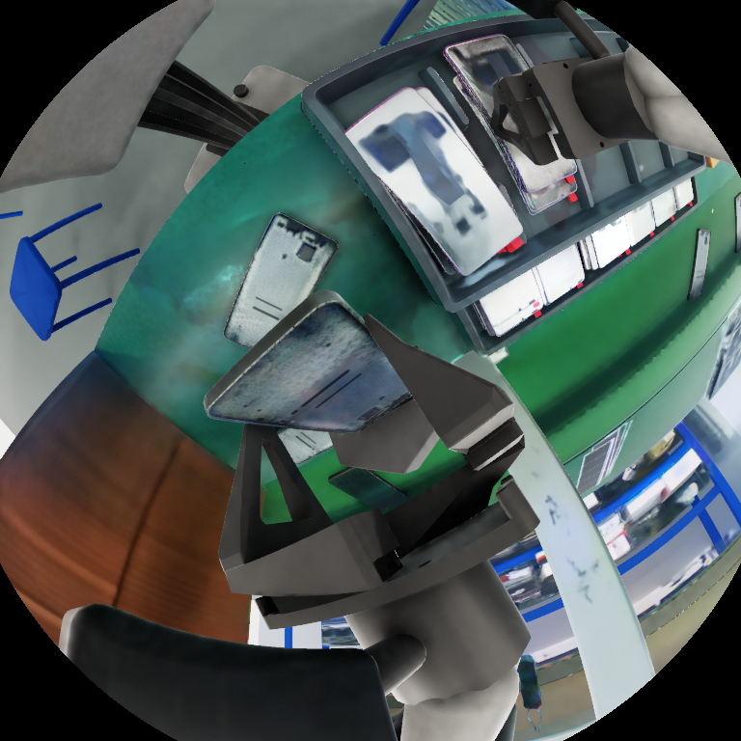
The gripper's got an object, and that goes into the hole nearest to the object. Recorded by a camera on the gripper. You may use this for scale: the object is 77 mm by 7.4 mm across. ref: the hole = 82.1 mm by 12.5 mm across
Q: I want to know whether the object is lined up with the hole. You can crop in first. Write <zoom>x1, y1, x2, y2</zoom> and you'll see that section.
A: <zoom>210, 230, 590, 610</zoom>
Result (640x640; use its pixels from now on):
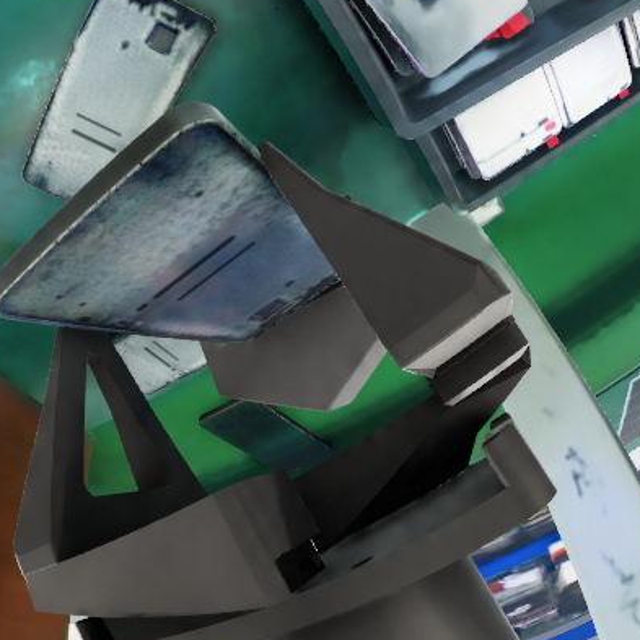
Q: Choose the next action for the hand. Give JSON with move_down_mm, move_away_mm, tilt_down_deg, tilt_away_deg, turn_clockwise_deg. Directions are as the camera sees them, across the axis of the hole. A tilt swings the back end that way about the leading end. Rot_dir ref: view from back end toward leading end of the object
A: {"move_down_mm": 6.8, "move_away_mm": 15.7, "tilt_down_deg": 0, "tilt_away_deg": 1, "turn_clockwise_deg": 8}
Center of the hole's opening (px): (280, 305)
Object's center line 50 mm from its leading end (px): (264, 285)
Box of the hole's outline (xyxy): [216, 261, 350, 346]
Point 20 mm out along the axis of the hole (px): (265, 301)
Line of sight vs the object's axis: 19°
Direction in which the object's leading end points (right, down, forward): [0.37, 0.23, 0.90]
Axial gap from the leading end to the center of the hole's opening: 13.6 mm
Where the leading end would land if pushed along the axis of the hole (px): (309, 301)
